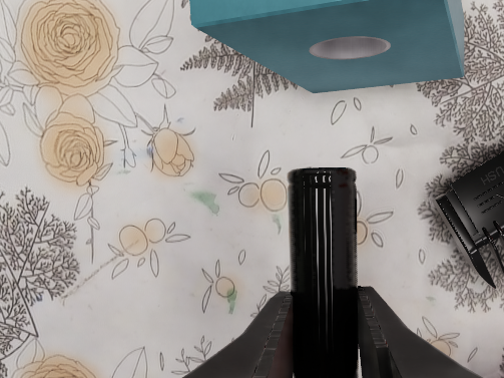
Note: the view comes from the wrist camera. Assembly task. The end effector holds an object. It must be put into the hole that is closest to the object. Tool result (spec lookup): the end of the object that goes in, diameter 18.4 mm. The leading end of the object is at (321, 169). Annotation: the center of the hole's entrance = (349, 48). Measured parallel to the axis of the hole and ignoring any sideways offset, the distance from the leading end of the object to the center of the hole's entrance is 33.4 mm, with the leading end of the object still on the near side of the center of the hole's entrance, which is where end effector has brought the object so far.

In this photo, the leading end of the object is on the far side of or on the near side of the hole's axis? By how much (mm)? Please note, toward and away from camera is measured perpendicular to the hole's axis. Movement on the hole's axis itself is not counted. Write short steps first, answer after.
Leading end at (321, 169), hole at (349, 48)
Gap along the axis ≈ 33.4 mm
Pushed straight in, it lands at (315, 33)
Its miss has a component of 16.8 px to the near side
Scale that way ≈ 1.09 px/mm
Offset = 16.8 / 1.09 = 15.4 mm
Final answer: Near side, 15.4 mm

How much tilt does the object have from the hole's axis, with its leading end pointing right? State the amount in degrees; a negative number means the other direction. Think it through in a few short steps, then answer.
Leading end at (321, 169)
50 mm back along its center line: (325, 354)
If it were straight, that would be at (329, 353)
The difference has a component of 3.7 px left
At about 3.61 px/mm, that's 3.7 / 3.61 = 1.0 mm
Its rear end leans asin(1.0 / 50) = 1° that way, so its leading end points right
Final answer: +1
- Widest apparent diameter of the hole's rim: 74 px
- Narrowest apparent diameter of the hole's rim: 20 px
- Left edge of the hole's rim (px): (312, 50)
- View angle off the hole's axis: 75 degrees
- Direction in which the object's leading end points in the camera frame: [-0.02, -0.99, -0.16]
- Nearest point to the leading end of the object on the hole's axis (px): (353, 170)
